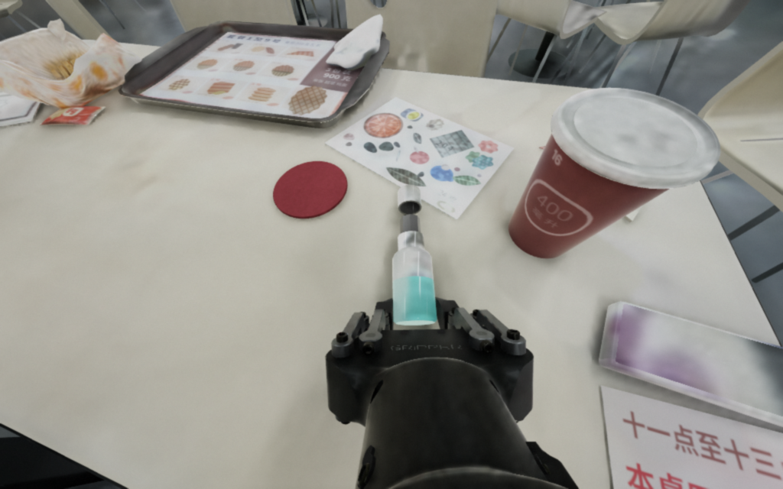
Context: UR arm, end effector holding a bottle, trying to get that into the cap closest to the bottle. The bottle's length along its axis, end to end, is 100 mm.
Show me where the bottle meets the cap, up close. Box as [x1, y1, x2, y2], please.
[340, 140, 480, 280]
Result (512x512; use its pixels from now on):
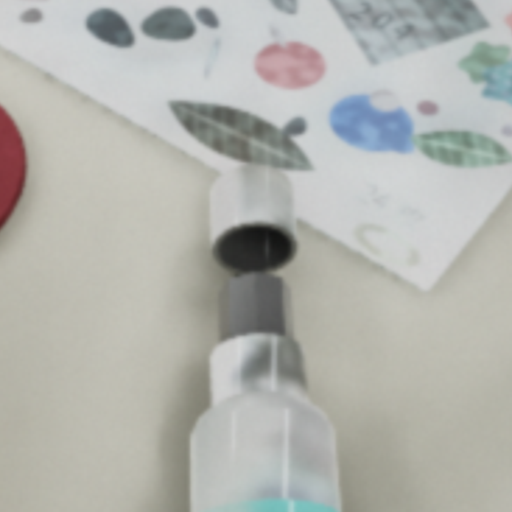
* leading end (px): (254, 291)
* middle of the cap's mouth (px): (254, 249)
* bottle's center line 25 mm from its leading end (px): (258, 373)
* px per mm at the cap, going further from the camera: 2.1
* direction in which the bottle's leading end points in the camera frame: [-0.01, -0.91, 0.42]
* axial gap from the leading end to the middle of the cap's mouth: 19.4 mm
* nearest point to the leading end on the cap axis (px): (257, 304)
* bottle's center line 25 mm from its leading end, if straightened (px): (258, 370)
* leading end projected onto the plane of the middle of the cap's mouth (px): (251, 235)

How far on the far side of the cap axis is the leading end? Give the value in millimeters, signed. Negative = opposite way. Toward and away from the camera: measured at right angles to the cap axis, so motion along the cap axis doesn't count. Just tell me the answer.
-6.7

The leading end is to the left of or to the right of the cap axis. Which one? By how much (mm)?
0.8 mm left

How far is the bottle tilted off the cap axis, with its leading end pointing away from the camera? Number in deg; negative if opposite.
-5

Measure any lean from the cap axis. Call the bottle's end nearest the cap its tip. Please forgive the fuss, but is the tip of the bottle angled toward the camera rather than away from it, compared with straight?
Yes
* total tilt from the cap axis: 5 degrees
